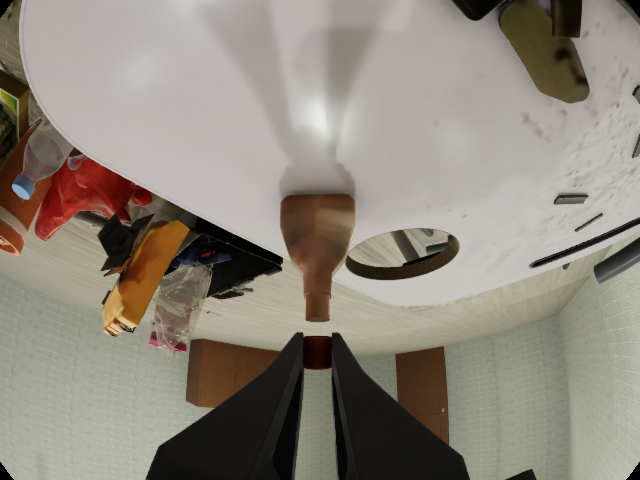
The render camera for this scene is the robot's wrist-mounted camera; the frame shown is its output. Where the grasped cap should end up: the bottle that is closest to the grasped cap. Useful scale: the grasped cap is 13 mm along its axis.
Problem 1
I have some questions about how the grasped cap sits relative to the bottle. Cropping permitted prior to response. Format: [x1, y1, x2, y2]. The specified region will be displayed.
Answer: [260, 310, 360, 410]
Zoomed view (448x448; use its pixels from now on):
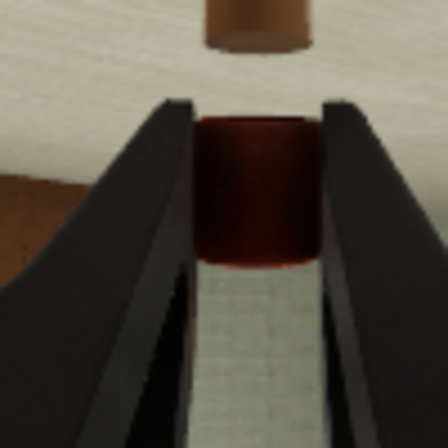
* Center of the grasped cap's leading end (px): x=258, y=118
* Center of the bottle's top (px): x=258, y=44
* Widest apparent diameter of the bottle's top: 110 px
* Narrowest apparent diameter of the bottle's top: 23 px
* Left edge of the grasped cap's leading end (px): x=188, y=117
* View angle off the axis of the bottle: 78 degrees
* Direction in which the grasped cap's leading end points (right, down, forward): [0.00, -0.95, 0.31]
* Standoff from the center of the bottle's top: 4.9 mm
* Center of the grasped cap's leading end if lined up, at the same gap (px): x=258, y=100
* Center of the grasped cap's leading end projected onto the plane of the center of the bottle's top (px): x=258, y=66

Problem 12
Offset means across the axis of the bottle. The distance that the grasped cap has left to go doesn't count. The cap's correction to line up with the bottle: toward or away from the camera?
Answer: Toward

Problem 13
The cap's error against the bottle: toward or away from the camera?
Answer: Away

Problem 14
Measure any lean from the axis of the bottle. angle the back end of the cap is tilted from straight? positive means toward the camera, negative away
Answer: -12°

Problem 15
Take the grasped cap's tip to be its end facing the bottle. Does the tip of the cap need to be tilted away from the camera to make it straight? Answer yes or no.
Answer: yes
